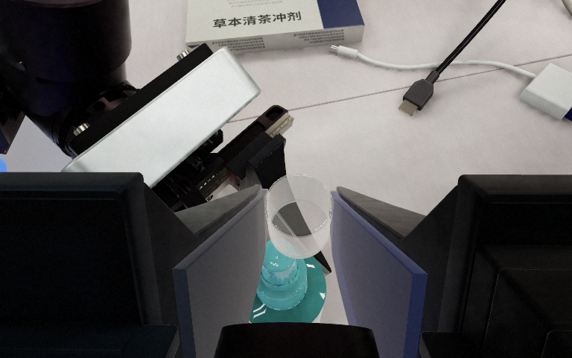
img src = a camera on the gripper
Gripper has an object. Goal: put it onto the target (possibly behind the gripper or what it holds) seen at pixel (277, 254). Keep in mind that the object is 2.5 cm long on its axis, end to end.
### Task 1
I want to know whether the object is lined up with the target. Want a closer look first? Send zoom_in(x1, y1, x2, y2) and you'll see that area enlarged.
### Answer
zoom_in(230, 150, 370, 290)
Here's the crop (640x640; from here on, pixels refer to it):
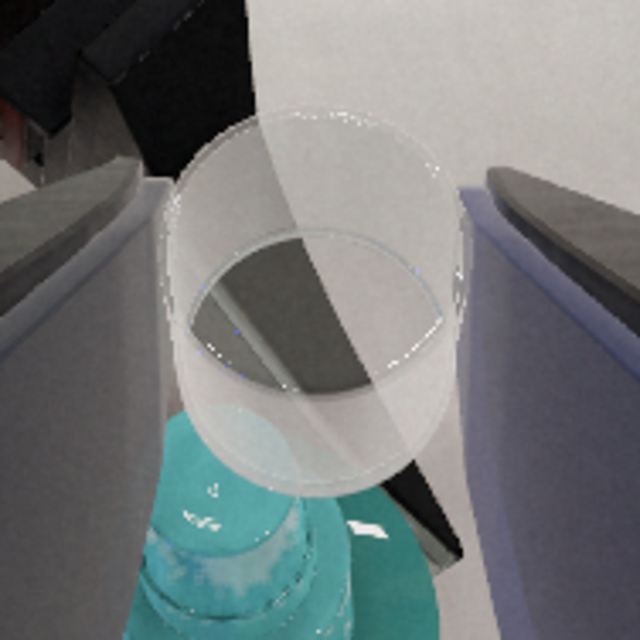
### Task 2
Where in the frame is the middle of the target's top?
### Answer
[216, 476]
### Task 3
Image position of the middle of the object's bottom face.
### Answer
[315, 359]
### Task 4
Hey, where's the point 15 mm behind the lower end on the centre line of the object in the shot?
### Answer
[314, 296]
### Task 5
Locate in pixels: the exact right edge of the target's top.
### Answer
[298, 469]
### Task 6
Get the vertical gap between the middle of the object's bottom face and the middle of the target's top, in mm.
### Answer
28.8 mm
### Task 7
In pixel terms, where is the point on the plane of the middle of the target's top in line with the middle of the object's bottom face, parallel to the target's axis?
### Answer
[317, 488]
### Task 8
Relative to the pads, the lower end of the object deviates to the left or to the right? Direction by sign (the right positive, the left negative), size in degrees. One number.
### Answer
+0.1
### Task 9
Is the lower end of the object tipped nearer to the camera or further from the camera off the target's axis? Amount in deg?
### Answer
Further, 7.3 deg
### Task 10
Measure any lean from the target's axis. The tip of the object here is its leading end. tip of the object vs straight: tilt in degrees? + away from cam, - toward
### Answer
+7.3°
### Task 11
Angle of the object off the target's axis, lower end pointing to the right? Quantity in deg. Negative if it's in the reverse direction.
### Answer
+0.5
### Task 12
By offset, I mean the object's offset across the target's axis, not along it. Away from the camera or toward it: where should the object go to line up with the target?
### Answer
Away from it
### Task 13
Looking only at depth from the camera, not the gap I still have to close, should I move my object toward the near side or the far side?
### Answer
Toward the far side.
